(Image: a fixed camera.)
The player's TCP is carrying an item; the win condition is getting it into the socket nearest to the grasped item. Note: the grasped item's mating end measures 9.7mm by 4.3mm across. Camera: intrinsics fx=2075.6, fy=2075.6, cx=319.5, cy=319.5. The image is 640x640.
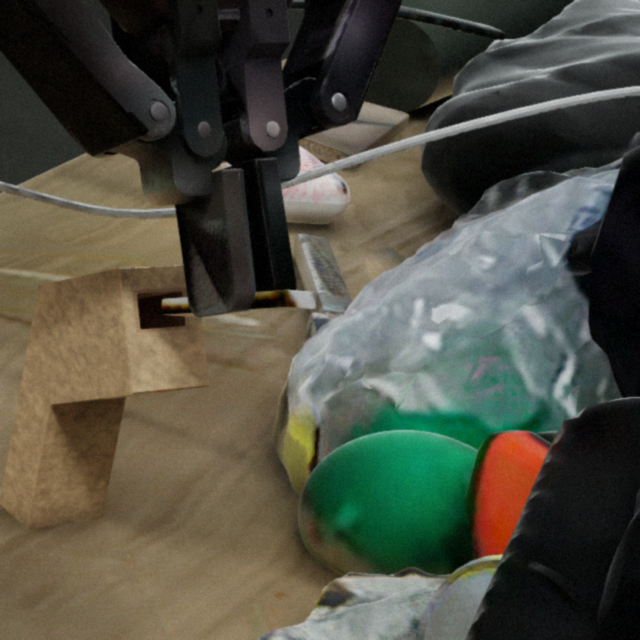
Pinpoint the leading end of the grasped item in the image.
(174, 307)

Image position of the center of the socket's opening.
(161, 309)

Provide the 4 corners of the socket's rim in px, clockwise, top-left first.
(136, 293), (181, 290), (185, 326), (140, 329)

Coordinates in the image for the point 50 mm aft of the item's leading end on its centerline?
(286, 300)

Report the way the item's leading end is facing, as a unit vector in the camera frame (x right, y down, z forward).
[-0.62, 0.03, 0.78]

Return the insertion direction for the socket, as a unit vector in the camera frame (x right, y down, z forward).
[-0.63, 0.10, 0.77]

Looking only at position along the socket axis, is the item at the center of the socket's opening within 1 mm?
No

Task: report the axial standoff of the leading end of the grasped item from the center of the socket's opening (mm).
5.7 mm

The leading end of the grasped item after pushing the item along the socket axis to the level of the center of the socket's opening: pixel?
(161, 309)

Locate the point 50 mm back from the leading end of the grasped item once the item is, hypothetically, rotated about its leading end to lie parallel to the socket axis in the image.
(288, 287)

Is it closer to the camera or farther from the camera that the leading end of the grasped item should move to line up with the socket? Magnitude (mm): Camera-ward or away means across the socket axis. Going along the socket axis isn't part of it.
Closer, 0.1 mm

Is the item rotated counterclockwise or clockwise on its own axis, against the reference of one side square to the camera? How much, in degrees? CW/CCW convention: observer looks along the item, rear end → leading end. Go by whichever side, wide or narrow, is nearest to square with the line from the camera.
Clockwise, 6°

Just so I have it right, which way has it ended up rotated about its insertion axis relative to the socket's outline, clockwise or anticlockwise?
Clockwise

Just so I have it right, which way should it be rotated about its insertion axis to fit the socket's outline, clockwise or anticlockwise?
Anticlockwise

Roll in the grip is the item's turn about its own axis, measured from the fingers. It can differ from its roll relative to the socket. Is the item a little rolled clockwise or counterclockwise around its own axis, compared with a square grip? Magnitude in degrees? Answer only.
Clockwise, 10°

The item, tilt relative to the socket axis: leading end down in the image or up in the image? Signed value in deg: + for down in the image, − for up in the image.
-4

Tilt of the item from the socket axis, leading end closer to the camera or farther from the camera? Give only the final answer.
Farther

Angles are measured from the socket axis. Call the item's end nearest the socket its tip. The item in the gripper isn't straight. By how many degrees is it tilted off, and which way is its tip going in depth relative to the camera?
2°, tip away from the camera
